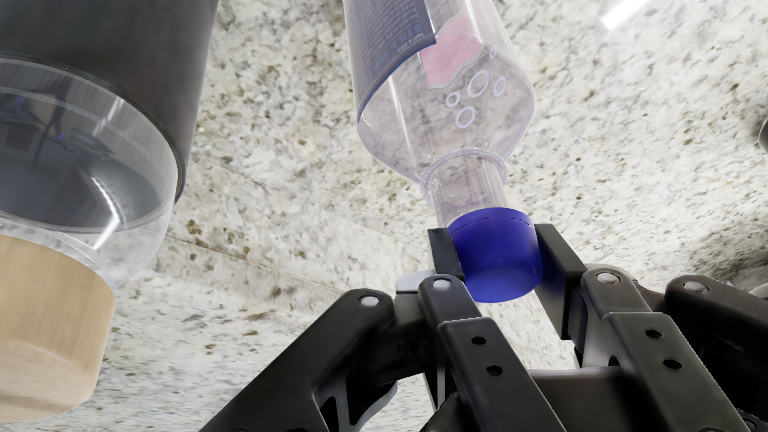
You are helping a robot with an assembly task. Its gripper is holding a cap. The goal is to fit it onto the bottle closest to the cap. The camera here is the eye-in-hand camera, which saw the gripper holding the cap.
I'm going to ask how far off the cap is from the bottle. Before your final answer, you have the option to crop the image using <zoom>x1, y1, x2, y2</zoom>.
<zoom>410, 160, 570, 320</zoom>
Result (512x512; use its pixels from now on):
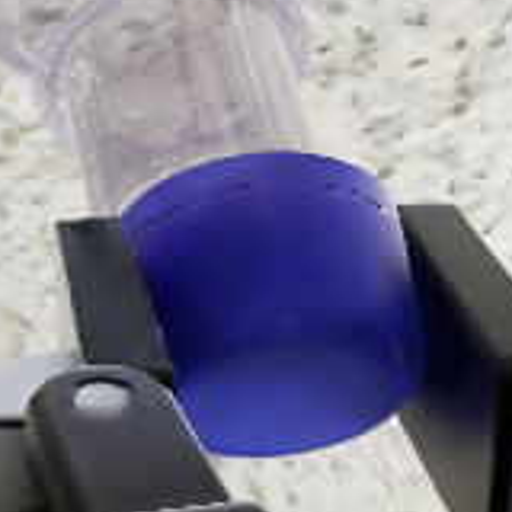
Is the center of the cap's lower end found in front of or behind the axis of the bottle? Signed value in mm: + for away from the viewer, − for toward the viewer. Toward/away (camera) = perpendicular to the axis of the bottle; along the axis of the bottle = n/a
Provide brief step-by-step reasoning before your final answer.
Leading end at (250, 236), bottle at (212, 216)
Gap along the axis ≈ 2.4 mm
Pushed straight on, it lands at (245, 217)
Its miss has a component of 9.9 px away from the viewer
Scale that way ≈ 5.3 px/mm
Offset = 9.9 / 5.3 = 1.9 mm
Answer: 1.9
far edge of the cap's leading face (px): (270, 307)
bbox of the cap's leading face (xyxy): [109, 148, 396, 311]
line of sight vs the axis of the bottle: 56 degrees
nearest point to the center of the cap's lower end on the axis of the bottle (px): (218, 234)
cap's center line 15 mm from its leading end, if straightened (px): (286, 357)
